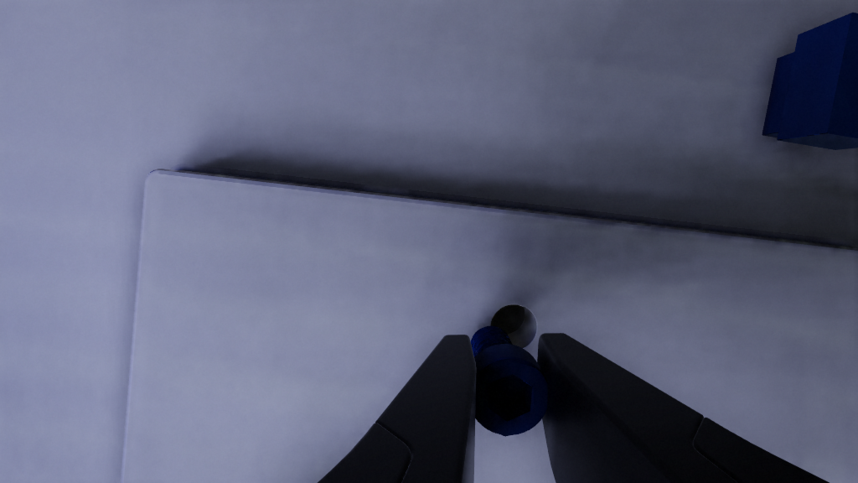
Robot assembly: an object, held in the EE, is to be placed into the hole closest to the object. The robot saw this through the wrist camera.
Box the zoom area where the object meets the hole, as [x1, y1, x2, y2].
[430, 270, 590, 430]
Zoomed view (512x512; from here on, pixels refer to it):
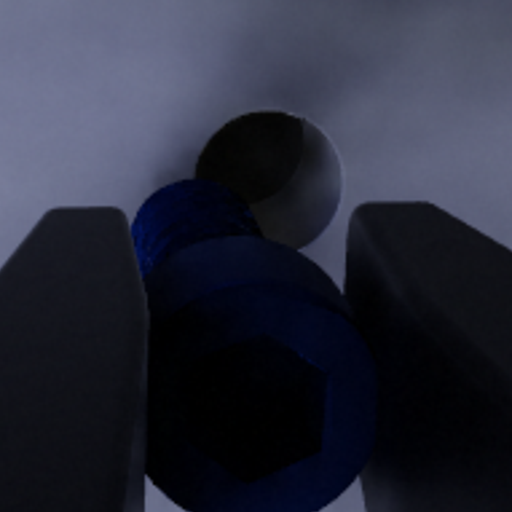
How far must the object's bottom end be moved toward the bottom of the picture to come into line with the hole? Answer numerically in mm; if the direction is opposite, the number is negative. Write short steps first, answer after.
Leading end at (192, 240), hole at (268, 184)
Gap along the axis ≈ 0.6 mm
Pushed straight in, it lands at (191, 237)
Its miss has a component of 53.3 px toward the bottom of the picture
Scale that way ≈ 15.87 px/mm
Offset = 53.3 / 15.87 = 3.4 mm
Answer: -3.4
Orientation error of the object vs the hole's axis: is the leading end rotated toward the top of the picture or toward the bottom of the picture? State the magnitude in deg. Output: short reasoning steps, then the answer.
Leading end at (192, 240)
20 mm back along its center line: (233, 348)
If it were straight, that would be at (234, 331)
The difference has a component of 16.9 px toward the bottom of the picture
At about 18.79 px/mm, that's 16.9 / 18.79 = 0.9 mm
Its tail end leans asin(0.9 / 20) = 3° that way, so its leading end points toward the top of the picture
Answer: 3° up
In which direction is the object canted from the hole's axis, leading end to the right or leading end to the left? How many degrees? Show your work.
Leading end at (192, 240)
20 mm back along its center line: (233, 348)
If it were straight, that would be at (234, 331)
The difference has a component of 1.0 px to the left
At about 19.13 px/mm, that's 1.0 / 19.13 = 0.1 mm
Its tail end leans asin(0.1 / 20) = 0° that way
Answer: 0°
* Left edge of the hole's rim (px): (195, 184)
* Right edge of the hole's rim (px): (341, 183)
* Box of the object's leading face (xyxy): [126, 175, 258, 304]
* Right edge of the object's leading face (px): (258, 239)
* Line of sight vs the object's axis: 17°
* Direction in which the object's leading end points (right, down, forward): [-0.01, -0.12, 0.99]
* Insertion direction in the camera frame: [-0.02, -0.08, 1.00]
